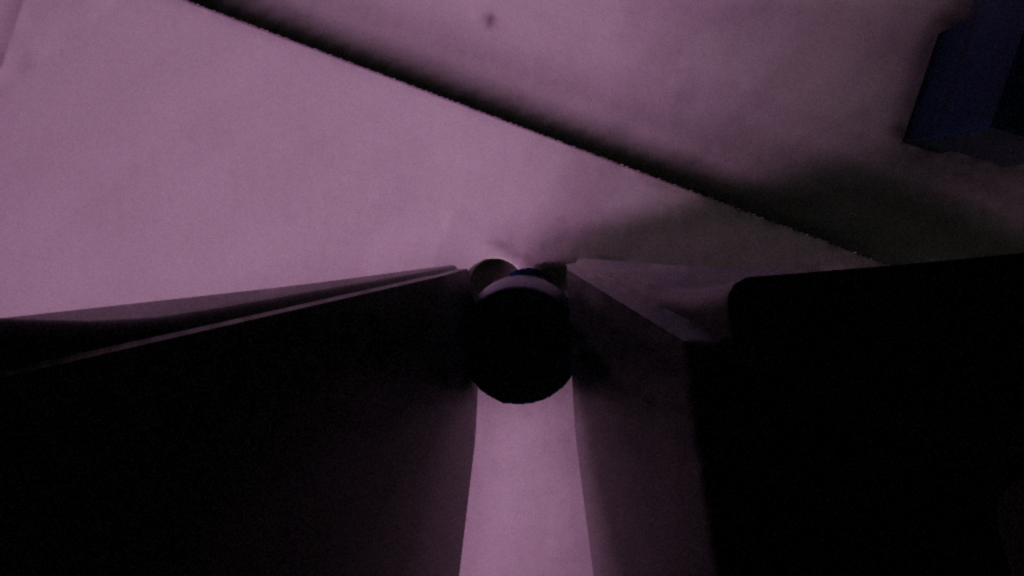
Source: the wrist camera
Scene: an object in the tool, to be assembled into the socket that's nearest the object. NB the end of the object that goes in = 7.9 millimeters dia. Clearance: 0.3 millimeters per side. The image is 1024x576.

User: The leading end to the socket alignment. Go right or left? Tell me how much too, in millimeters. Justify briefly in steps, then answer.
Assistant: Leading end at (528, 296), socket at (494, 289)
Gap along the axis ≈ 3.4 mm
Pushed straight in, it lands at (528, 294)
Its miss has a component of 33.8 px right
Scale that way ≈ 7.18 px/mm
Offset = 33.8 / 7.18 = 4.7 mm
Answer: 4.7 mm left
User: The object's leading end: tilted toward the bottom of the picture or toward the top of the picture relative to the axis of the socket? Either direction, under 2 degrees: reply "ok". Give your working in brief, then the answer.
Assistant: Leading end at (528, 296)
20 mm back along its center line: (522, 329)
If it were straight, that would be at (529, 308)
The difference has a component of 21.0 px toward the bottom of the picture
At about 9.02 px/mm, that's 21.0 / 9.02 = 2.3 mm
Its back end leans asin(2.3 / 20) = 7° that way, so its leading end points toward the top of the picture
Answer: up
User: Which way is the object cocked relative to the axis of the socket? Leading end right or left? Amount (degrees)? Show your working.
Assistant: Leading end at (528, 296)
20 mm back along its center line: (522, 329)
If it were straight, that would be at (529, 308)
The difference has a component of 7.4 px left
At about 9.06 px/mm, that's 7.4 / 9.06 = 0.8 mm
Its back end leans asin(0.8 / 20) = 2° that way, so its leading end points right
Answer: 2 degrees right
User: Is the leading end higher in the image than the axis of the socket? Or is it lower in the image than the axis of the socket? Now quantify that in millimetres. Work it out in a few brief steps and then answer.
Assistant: Leading end at (528, 296), socket at (494, 289)
Gap along the axis ≈ 3.4 mm
Pushed straight in, it lands at (528, 294)
Its miss has a component of 4.7 px toward the bottom of the picture
Scale that way ≈ 7.16 px/mm
Offset = 4.7 / 7.16 = 0.7 mm
Answer: 0.7 mm lower
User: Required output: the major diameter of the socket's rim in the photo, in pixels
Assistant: 63
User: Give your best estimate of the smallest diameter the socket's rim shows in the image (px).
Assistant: 61
